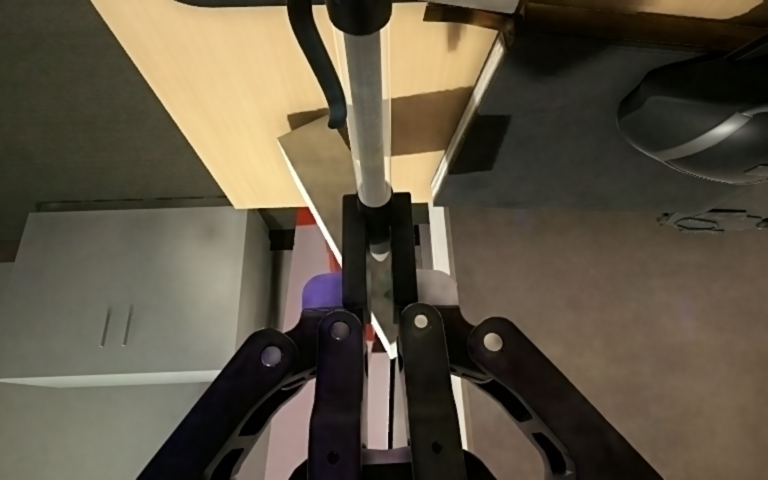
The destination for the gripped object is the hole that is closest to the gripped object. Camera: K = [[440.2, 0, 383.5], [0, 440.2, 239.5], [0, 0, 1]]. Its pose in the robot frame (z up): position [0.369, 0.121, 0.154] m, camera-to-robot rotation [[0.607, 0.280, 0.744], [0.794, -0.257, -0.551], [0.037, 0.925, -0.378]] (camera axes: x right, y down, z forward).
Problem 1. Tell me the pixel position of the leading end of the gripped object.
(380, 257)
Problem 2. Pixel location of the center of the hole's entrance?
(396, 284)
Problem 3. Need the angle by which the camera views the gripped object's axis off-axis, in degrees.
20
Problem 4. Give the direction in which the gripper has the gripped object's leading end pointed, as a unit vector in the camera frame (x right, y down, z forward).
[0.02, 0.38, 0.93]
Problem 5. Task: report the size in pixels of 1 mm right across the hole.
2.2
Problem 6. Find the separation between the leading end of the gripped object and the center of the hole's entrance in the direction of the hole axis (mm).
25.0
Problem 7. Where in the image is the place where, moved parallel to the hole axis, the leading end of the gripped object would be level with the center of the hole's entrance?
(382, 275)
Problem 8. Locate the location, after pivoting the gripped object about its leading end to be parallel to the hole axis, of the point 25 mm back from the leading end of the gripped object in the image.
(377, 233)
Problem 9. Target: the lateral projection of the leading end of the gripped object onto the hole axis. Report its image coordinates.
(396, 266)
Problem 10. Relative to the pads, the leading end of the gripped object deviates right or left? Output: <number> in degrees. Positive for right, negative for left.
0
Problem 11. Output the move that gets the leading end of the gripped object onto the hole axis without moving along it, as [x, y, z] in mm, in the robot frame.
[3.7, 5.1, 4.4]
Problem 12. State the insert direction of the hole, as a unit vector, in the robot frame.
[0.81, -0.58, 0.00]
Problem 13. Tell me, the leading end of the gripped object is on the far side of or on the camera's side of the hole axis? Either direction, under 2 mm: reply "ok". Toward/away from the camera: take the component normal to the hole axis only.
far side
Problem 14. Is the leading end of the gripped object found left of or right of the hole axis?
left
